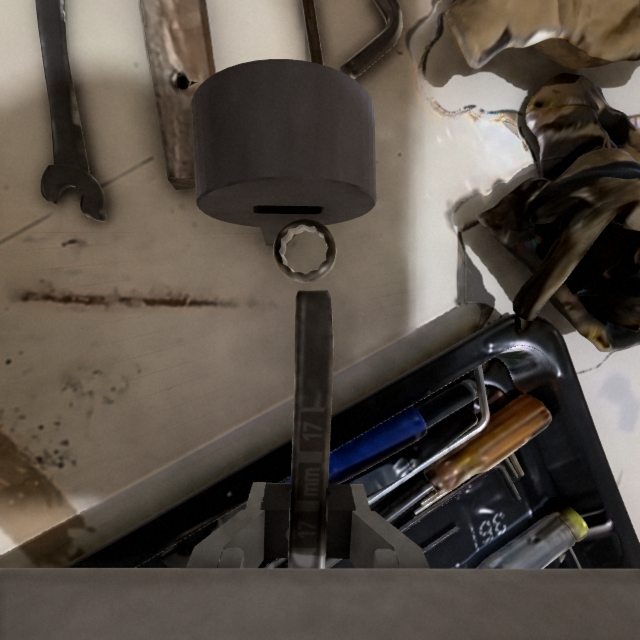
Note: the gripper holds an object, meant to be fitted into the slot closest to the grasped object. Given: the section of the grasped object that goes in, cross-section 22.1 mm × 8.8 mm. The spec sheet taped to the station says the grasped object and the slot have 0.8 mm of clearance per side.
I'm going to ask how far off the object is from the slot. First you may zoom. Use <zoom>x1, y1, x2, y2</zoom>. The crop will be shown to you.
<zoom>200, 130, 520, 450</zoom>
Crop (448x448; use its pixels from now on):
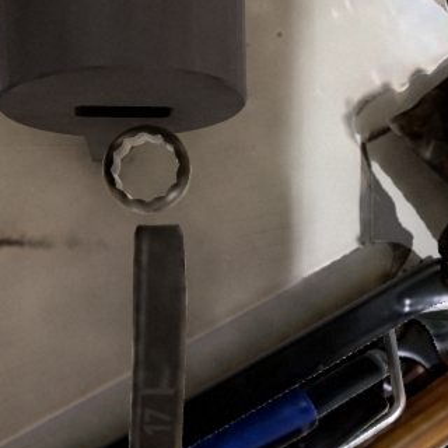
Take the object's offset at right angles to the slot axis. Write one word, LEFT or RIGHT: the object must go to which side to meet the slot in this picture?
LEFT
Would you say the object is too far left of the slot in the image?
No
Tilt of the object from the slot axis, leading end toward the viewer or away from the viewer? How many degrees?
1° away
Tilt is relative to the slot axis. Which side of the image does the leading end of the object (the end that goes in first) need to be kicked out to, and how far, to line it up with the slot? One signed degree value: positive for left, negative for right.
4°
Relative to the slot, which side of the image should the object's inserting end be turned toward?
Left
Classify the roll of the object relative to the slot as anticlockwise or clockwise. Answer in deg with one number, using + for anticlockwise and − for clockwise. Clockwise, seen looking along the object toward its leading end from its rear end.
+16
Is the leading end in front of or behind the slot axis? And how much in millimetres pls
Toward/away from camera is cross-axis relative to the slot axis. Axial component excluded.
4 mm behind
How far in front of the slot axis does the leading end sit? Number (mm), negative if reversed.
-4
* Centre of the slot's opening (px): [124, 112]
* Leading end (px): [148, 126]
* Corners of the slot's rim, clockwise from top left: [74, 105], [176, 106], [168, 118], [74, 117]
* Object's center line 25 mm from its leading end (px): [145, 225]
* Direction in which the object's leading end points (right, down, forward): [0.03, -1.00, -0.05]
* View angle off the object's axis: 76°
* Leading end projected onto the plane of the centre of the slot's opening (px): [147, 116]
